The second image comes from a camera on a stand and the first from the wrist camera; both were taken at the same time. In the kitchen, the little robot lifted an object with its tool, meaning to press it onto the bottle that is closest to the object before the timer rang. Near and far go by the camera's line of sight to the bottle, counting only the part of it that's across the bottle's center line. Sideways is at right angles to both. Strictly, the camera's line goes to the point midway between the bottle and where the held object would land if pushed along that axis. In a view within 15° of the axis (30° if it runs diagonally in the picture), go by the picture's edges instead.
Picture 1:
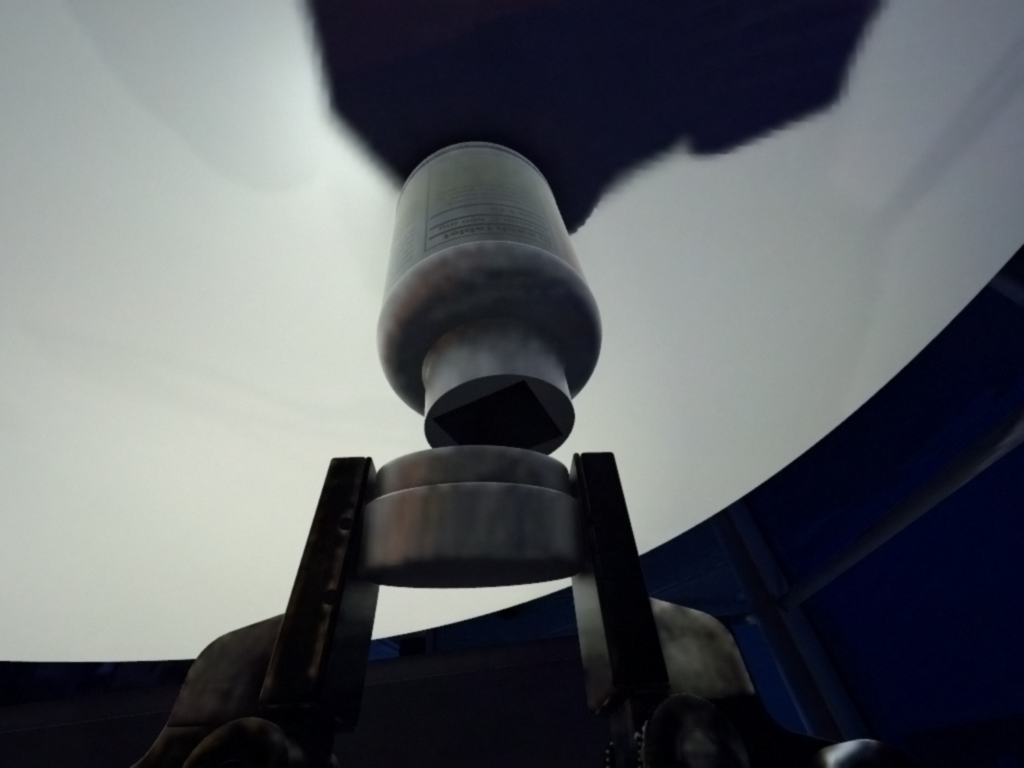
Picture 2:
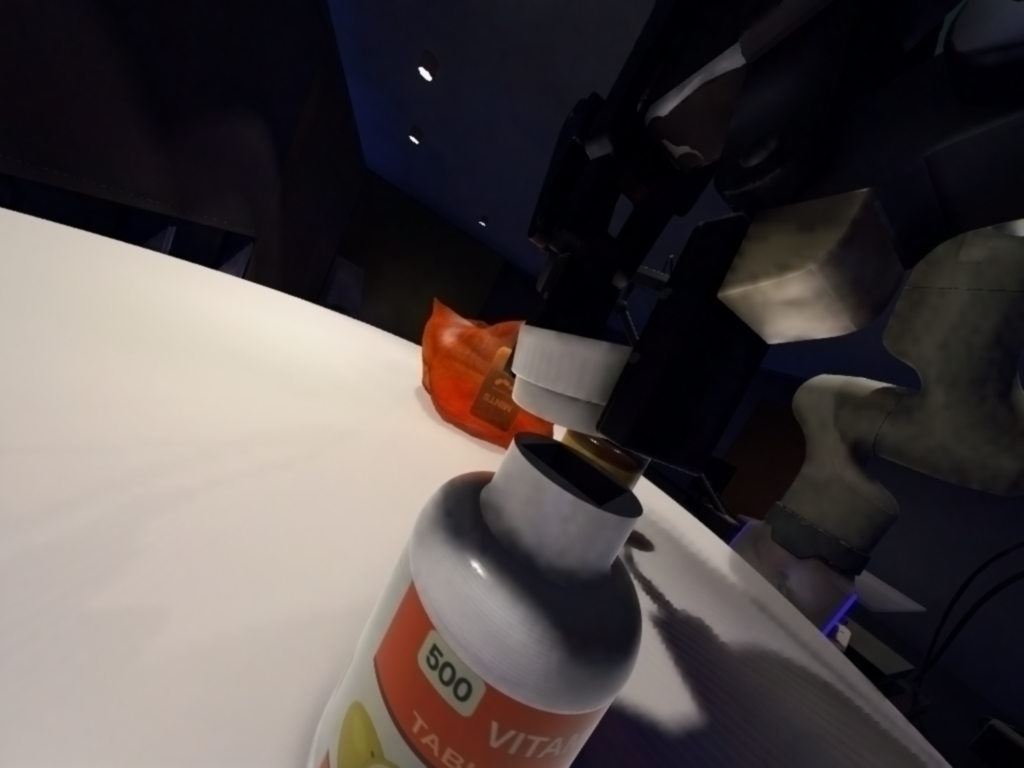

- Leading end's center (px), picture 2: (585, 410)
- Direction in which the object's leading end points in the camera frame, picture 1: [-0.04, -0.87, 0.50]
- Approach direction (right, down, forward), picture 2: [-0.44, 0.89, 0.14]
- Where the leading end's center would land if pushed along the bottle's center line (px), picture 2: (561, 453)
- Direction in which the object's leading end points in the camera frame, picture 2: [-0.20, 0.96, 0.20]

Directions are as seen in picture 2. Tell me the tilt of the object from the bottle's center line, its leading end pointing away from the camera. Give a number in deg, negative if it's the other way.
8

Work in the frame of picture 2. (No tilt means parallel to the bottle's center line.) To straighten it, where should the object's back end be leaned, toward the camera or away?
It should be leaned away from the camera.
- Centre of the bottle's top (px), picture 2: (576, 468)
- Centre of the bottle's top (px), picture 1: (500, 427)

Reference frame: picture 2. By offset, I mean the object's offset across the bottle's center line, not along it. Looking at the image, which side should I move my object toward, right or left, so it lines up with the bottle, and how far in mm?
Right, 4.4 mm

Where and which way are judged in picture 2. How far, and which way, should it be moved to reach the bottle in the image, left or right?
4.4 mm right
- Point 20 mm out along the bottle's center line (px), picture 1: (510, 514)
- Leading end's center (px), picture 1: (474, 481)
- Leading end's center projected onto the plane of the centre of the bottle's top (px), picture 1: (471, 430)
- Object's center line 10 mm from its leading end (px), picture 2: (595, 370)

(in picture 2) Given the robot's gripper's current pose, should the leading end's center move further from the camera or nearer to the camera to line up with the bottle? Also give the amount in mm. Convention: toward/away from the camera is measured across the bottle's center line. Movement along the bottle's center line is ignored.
Nearer, 4.3 mm

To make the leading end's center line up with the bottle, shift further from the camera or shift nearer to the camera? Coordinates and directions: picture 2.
Nearer

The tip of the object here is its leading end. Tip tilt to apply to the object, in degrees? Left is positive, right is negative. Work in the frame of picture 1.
+4°

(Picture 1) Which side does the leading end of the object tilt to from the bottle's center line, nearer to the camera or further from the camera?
Nearer

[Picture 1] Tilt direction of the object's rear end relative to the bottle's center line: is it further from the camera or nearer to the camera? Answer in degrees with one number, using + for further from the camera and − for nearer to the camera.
14
